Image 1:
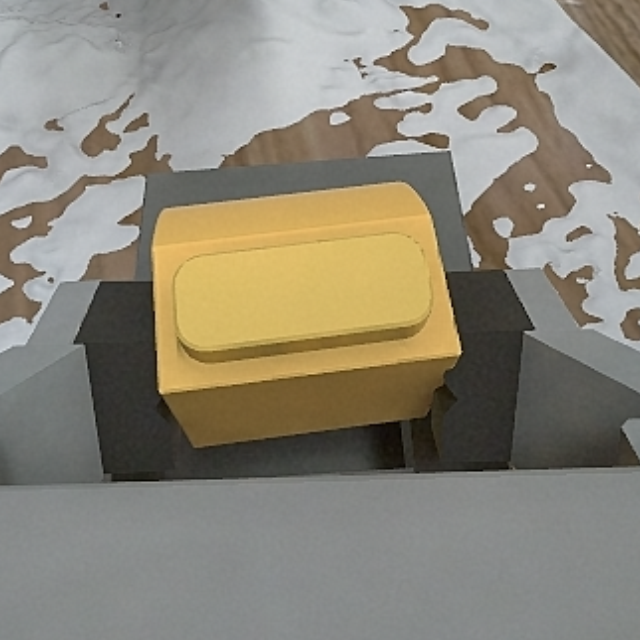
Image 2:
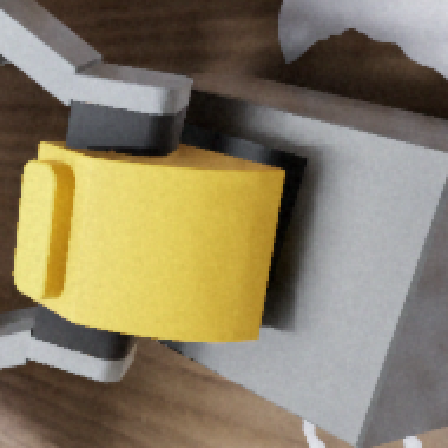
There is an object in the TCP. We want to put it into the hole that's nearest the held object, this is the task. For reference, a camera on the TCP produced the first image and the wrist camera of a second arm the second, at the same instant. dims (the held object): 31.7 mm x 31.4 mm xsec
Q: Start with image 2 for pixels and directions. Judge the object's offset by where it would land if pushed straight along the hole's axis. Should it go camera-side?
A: No.
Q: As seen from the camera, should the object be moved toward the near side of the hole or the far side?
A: far
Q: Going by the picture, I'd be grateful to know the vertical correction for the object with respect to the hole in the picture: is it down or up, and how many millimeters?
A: Up, 3 mm
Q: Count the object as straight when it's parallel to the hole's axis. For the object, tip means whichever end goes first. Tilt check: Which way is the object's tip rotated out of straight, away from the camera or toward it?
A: The tip is rotated 12° toward the camera.
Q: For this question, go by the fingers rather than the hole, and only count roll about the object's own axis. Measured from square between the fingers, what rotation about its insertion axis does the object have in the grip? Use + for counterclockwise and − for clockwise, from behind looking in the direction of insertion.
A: 6°
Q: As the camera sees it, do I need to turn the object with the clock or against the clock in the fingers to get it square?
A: with
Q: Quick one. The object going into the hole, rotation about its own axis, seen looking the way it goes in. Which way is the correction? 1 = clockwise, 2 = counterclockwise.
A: 1
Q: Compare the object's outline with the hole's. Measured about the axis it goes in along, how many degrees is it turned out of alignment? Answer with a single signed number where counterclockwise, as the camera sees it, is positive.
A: +5 degrees
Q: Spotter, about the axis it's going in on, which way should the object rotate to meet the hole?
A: Clockwise
